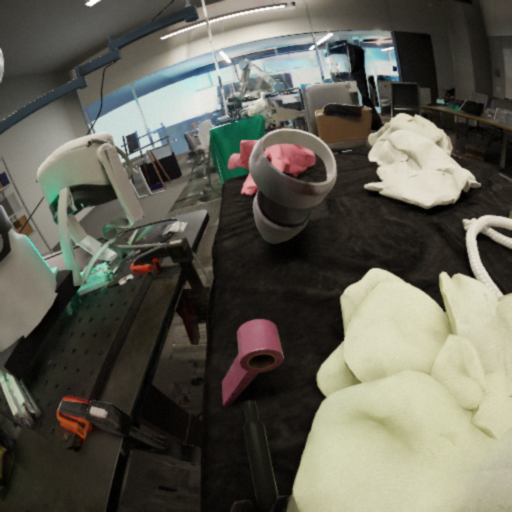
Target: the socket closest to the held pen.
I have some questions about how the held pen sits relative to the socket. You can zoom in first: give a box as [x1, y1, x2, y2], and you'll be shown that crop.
[190, 330, 320, 460]
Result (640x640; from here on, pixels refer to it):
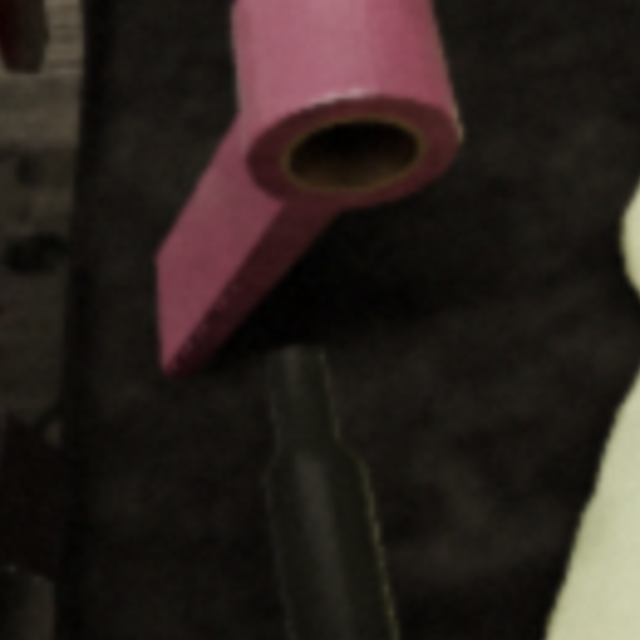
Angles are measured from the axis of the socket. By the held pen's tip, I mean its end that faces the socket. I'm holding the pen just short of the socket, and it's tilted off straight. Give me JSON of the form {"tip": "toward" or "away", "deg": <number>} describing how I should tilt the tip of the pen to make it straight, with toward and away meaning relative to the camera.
{"tip": "away", "deg": 11.8}
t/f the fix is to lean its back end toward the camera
true
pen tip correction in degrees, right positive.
2.0
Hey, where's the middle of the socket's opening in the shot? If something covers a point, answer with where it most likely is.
[354, 156]
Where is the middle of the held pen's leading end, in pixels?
[293, 352]
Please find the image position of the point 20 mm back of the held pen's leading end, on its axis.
[325, 536]
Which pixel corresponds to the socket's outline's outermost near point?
[351, 120]
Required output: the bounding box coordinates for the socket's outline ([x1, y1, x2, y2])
[288, 119, 419, 189]
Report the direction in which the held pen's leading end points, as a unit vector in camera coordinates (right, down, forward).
[-0.16, -0.71, 0.69]
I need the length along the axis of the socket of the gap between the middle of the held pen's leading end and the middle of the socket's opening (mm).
24.0
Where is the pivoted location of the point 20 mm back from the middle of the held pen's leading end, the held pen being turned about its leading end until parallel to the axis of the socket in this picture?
[315, 531]
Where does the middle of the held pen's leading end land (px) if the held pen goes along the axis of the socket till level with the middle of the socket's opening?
[271, 162]
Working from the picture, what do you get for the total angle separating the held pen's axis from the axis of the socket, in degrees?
11.9
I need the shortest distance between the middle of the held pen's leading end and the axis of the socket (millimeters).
9.4
